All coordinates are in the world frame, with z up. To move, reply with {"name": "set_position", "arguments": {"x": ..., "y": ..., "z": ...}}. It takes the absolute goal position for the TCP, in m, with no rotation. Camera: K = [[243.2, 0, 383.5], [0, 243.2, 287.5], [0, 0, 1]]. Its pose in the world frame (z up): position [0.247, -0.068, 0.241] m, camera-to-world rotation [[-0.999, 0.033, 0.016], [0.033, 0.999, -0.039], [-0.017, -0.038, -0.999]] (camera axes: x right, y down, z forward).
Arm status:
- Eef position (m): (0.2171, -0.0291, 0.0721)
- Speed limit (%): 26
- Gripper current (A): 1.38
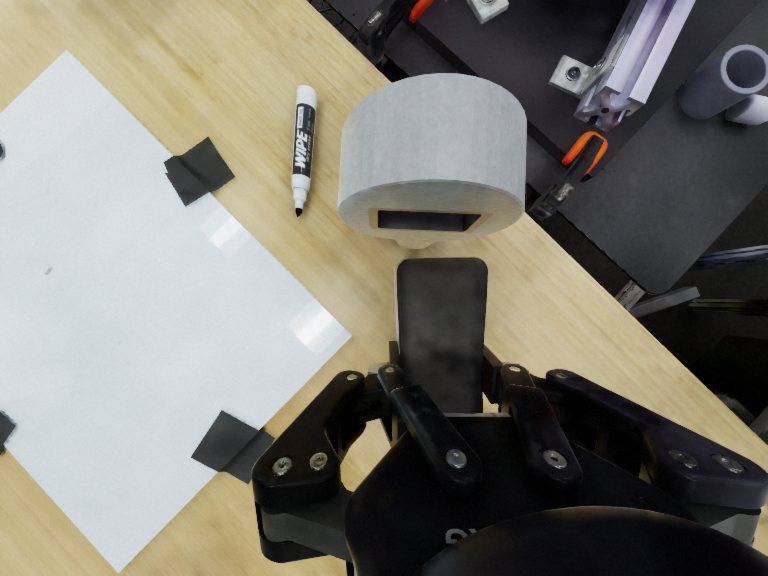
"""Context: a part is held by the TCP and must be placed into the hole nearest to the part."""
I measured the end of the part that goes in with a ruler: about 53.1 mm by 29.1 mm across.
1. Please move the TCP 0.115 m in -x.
{"name": "set_position", "arguments": {"x": 0.1021, "y": -0.0291, "z": 0.0721}}
